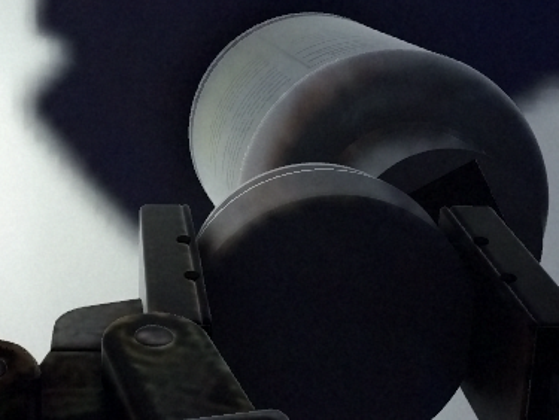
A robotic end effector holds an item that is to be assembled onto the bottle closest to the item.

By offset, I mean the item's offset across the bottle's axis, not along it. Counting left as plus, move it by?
-23.8 mm
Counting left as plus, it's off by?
23.8 mm
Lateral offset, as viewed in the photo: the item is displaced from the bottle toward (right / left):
Left
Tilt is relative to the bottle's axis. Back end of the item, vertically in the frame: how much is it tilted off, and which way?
6.1°, down
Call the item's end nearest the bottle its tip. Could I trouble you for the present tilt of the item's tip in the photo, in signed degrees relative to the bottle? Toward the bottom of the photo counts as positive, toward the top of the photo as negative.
-6.1°
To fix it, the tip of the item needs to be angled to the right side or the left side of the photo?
It needs to be angled to the left side.
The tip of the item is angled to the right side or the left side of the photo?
It is angled to the right side.
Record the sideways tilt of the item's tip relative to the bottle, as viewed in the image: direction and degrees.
Right, 3.4°
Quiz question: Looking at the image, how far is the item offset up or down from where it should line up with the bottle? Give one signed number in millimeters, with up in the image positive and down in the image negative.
-1.4 mm
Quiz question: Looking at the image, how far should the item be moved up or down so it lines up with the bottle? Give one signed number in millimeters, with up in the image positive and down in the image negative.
+1.4 mm
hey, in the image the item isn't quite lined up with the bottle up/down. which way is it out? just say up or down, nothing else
down
